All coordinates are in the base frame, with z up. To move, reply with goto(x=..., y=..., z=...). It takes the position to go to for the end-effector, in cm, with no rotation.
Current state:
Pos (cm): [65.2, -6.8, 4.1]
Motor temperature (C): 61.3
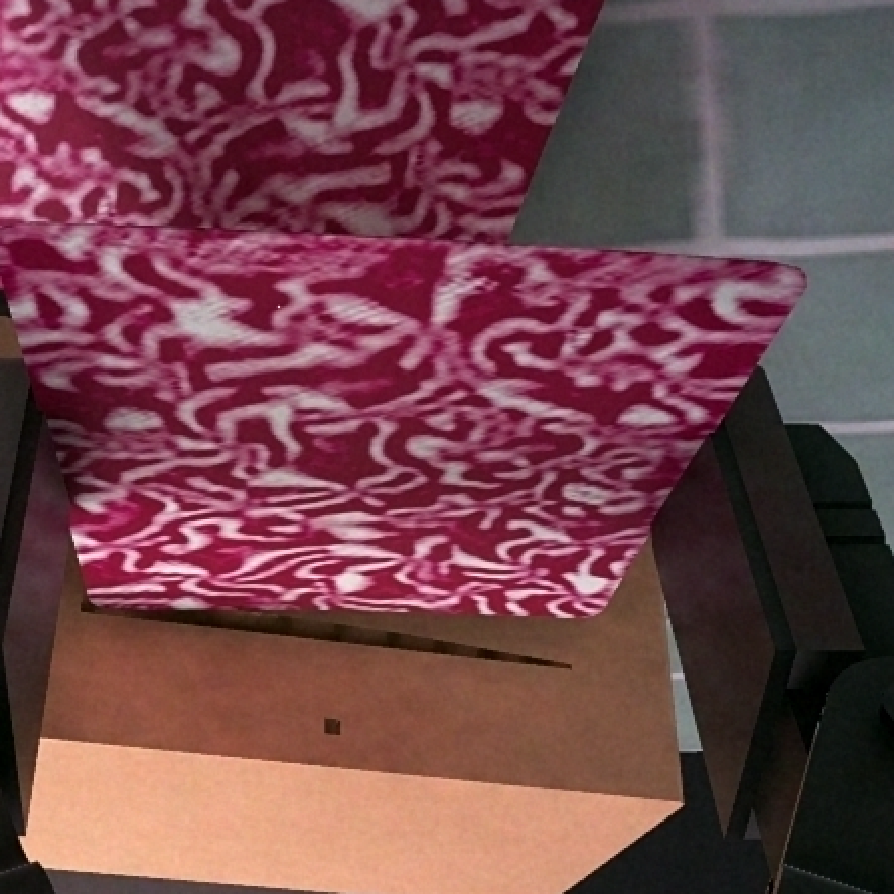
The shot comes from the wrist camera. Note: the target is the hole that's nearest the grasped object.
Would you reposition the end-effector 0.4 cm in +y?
goto(x=65.2, y=-6.4, z=4.1)
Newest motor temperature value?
61.3 C
